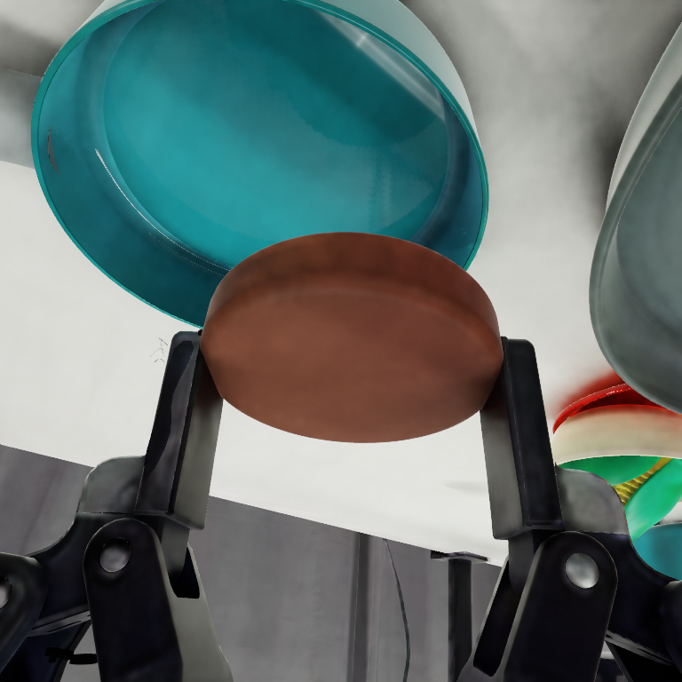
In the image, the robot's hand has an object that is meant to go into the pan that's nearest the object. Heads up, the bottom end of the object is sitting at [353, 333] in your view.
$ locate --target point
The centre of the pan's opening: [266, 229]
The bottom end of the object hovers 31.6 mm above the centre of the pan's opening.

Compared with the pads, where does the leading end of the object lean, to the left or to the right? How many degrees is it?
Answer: Right, 1 degree
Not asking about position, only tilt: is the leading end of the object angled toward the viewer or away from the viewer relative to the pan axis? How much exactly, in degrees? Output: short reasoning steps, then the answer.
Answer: Leading end at [353, 333]
10 mm back along its center line: [352, 370]
If it were straight, that would be at [351, 371]
The difference has a component of 0.8 px toward the viewer
At about 2.34 px/mm, that's 0.8 / 2.34 = 0.3 mm
Its tail end leans asin(0.3 / 10) = 2° that way, so its leading end points away from the viewer
Final answer: Away, 2 degrees
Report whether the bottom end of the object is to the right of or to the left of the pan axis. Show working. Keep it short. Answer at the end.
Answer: Leading end at [353, 333], pan at [266, 229]
Gap along the axis ≈ 31.6 mm
Pushed straight in, it lands at [359, 234]
Its miss has a component of 92.7 px to the right
Scale that way ≈ 3.8 px/mm
Offset = 92.7 / 3.8 = 24.4 mm
Final answer: Right
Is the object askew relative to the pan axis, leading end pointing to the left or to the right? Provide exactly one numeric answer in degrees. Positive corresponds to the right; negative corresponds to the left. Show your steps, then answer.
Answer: Leading end at [353, 333]
10 mm back along its center line: [352, 370]
If it were straight, that would be at [351, 371]
The difference has a component of 0.0 px to the left
At about 4.56 px/mm, that's 0.0 / 4.56 = 0.0 mm
Its tail end leans asin(0.0 / 10) = 0° that way
Final answer: 0
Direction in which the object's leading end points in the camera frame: [0.06, -0.82, 0.58]
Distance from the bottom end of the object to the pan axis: 24.6 mm
